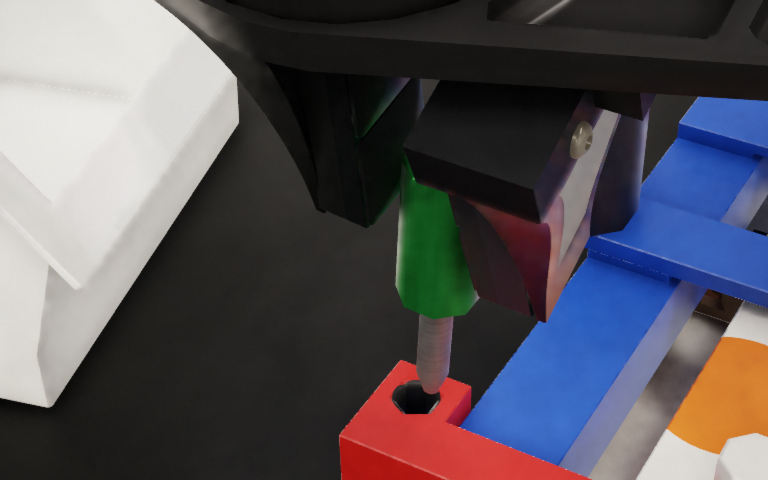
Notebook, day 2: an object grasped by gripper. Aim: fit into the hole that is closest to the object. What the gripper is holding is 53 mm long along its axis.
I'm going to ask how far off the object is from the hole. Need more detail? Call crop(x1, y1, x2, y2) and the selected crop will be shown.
crop(270, 190, 560, 480)
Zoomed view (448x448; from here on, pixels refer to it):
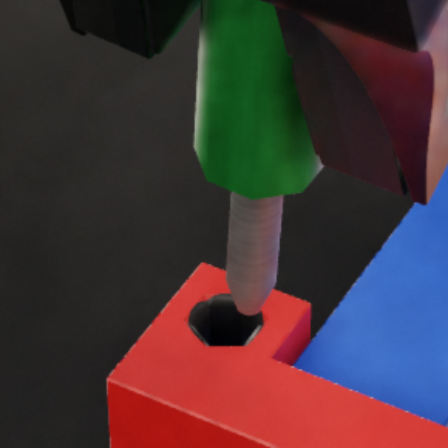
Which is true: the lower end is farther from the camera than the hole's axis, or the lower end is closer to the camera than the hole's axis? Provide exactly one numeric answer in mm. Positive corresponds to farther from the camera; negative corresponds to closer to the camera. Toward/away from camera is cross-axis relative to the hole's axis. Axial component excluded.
-8.0
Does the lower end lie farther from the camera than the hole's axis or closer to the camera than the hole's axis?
closer
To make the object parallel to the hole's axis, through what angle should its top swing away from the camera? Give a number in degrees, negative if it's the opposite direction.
2
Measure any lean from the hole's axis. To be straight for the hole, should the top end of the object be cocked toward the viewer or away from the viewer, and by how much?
Away from the viewer, 2°
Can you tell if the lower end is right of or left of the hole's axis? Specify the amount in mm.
2.7 mm right
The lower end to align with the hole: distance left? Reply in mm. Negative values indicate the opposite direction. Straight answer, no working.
2.7
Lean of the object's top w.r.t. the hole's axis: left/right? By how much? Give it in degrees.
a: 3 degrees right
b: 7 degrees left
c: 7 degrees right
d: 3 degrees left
a
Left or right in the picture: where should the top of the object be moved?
Left
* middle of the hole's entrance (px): (226, 319)
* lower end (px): (248, 308)
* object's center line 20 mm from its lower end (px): (257, 185)
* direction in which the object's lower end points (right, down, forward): [-0.03, 0.76, 0.64]
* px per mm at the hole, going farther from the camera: 5.6
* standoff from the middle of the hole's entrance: 9.7 mm
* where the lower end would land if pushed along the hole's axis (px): (248, 365)
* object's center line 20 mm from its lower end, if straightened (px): (248, 181)
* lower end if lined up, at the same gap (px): (226, 262)
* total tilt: 3 degrees
